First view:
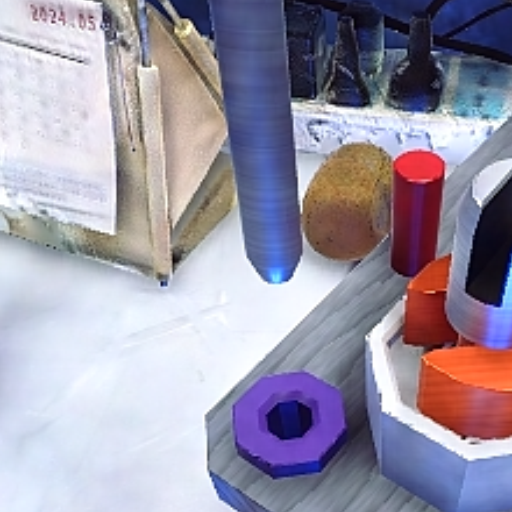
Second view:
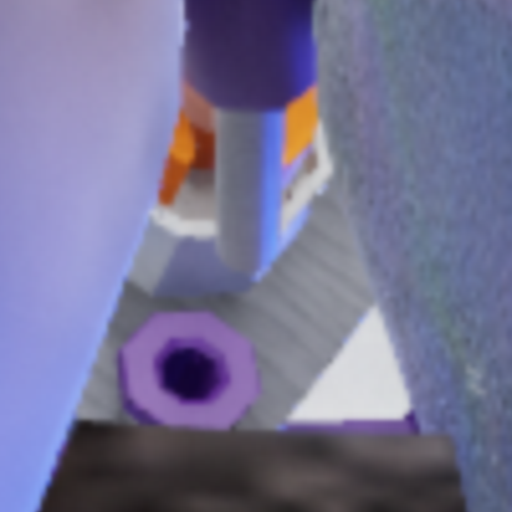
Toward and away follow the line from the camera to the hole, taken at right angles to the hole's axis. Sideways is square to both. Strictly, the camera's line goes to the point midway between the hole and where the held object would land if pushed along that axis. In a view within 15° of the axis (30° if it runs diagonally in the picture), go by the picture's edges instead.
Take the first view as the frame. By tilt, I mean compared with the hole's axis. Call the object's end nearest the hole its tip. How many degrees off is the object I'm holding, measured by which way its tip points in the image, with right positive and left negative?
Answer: -2°
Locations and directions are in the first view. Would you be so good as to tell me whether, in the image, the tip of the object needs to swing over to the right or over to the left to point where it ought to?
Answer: It needs to swing 2° over to the right.
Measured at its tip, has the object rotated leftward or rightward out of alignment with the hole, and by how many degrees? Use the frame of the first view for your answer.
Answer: Leftward, 2°
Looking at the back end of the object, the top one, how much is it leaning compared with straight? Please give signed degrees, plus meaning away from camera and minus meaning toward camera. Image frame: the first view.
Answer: +14°
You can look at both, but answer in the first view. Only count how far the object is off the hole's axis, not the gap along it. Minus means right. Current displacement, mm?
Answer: -2 mm
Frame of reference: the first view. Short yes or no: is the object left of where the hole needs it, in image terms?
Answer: No
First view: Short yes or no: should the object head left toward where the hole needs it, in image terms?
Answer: Yes
